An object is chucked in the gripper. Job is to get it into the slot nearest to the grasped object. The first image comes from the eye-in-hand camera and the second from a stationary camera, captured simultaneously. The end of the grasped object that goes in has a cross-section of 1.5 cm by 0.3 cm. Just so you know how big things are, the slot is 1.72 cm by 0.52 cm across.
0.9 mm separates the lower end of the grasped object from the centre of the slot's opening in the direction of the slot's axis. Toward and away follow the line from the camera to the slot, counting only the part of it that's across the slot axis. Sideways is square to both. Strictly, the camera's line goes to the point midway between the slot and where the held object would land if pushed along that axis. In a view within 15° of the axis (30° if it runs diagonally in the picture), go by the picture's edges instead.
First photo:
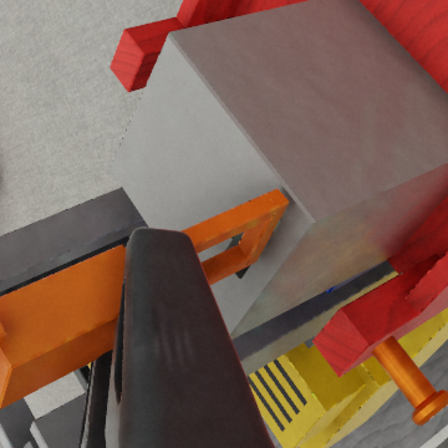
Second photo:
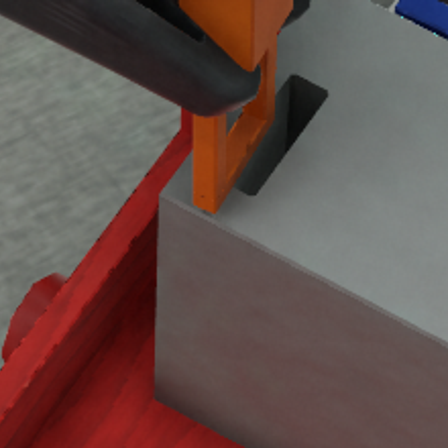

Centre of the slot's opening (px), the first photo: (250,238)
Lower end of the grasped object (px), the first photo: (267,225)
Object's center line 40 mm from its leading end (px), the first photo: (39,334)
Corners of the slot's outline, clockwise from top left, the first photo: (261,193), (281,220), (240,280), (222,255)
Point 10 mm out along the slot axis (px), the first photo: (202,259)
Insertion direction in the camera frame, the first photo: [0.77, -0.21, 0.61]
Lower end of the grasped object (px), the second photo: (233,162)
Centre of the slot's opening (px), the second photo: (273,134)
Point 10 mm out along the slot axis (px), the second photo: (276,83)
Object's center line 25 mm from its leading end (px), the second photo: (235,28)
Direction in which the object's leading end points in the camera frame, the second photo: [-0.01, 0.51, 0.86]
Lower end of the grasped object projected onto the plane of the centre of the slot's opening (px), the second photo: (233,166)
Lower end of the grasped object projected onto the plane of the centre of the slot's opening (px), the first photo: (271,223)
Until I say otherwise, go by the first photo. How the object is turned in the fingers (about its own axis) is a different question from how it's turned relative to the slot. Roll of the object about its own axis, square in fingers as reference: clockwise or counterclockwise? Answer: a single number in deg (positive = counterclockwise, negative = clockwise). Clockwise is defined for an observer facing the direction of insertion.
-1
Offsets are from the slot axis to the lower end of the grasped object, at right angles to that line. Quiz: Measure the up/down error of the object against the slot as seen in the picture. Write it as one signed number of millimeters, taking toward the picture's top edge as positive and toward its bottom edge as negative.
+0.8 mm
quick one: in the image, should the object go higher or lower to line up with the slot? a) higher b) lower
b
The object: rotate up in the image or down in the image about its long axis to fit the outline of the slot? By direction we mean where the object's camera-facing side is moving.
Down
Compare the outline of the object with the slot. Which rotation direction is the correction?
Clockwise
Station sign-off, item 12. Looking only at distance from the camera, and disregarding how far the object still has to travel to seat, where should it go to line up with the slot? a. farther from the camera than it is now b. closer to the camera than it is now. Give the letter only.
a
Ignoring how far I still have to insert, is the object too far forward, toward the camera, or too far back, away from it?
It's too far forward.
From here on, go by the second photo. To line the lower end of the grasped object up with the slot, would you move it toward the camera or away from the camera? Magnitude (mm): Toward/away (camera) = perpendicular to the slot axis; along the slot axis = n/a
Away, 4.7 mm
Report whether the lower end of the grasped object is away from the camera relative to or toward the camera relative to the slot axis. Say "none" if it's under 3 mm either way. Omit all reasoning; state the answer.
Toward
